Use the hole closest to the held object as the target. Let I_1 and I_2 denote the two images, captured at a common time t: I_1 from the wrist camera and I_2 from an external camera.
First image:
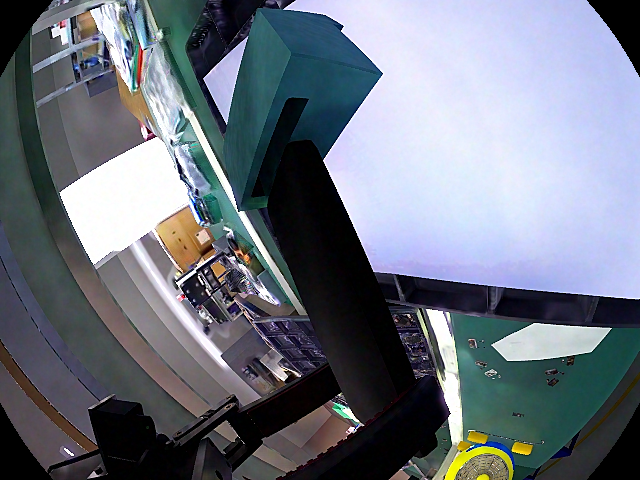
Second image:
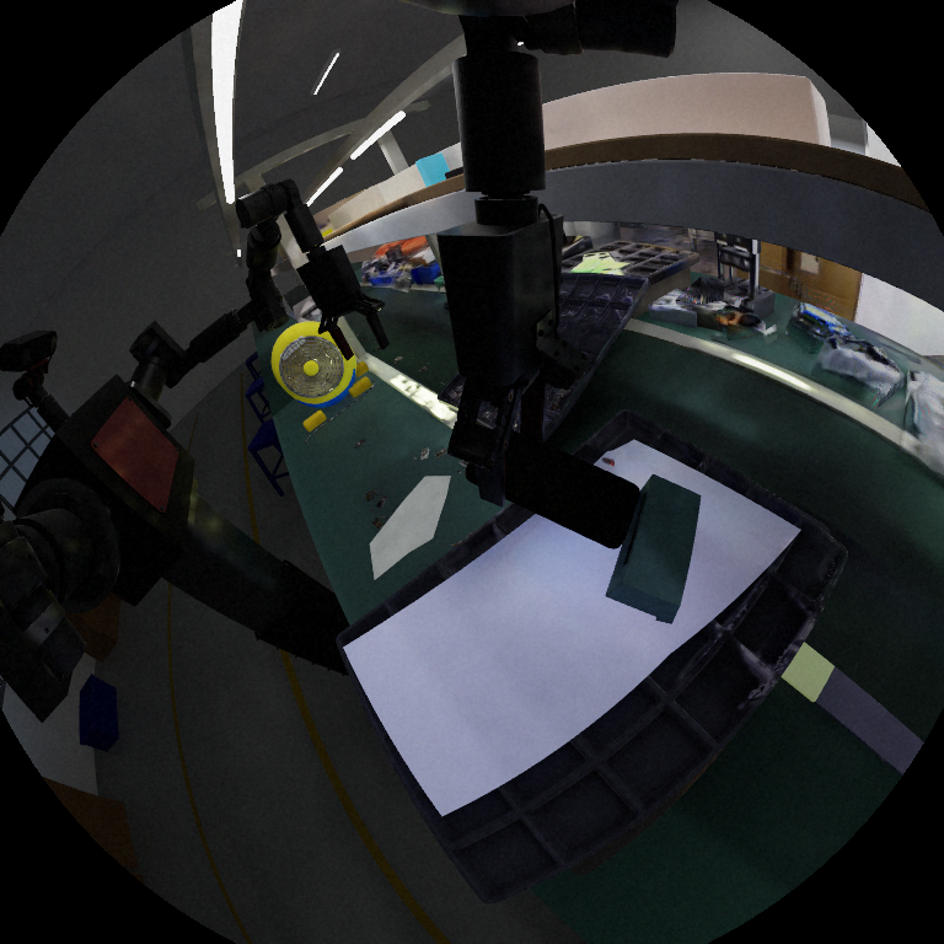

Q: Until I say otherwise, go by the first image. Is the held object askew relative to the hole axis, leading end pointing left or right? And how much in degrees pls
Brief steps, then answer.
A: Leading end at (281, 176)
50 mm back along its center line: (316, 263)
If it were straight, that would be at (315, 262)
The difference has a component of 0.8 px right
At about 2.08 px/mm, that's 0.8 / 2.08 = 0.4 mm
Its back end leans asin(0.4 / 50) = 0° that way
So: 0°

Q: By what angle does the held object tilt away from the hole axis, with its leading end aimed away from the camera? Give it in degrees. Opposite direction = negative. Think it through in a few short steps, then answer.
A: If it were straight, the held object would be seen about 59° from end-on
It's seen about 63° from end-on
Its back end leans 63 - 59 = 4° away from the camera, so its leading end points towards the camera
So: -4

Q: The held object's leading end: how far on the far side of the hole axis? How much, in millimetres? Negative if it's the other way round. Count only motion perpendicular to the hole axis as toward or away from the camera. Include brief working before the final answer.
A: The first image: leading end at (281, 176), hole at (273, 157)
The second image: leading end at (632, 517), hole at (635, 527)
Let g be the gap along the axis, d the offset away from the first image's camera, and s the offset to the right in the first image
s ≈ 0.4 mm
In the first image it looks 11.2 mm out along the axis: 0.81 g + 0.59 d = 11.2
In the second image it looks 6.7 mm out along the axis: 0.98 g + 0.19 d + 0.11 s = 6.7
Solving: g = 4.2 mm, d = 13.2 mm
So: 13.2

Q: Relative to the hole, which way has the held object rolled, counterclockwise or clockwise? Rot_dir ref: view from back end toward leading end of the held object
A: counterclockwise
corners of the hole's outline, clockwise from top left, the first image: (287, 97), (309, 98), (265, 195), (250, 198)
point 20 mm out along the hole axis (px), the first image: (285, 189)
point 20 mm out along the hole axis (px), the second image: (615, 518)
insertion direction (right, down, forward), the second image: [0.89, 0.38, -0.25]
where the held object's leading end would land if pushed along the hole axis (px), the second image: (636, 519)
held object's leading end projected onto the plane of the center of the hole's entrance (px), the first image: (278, 170)

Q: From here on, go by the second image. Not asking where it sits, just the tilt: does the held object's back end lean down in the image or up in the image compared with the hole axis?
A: up

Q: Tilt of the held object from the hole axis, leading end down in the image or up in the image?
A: down

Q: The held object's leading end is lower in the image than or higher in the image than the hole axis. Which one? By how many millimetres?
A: higher, 6.4 mm
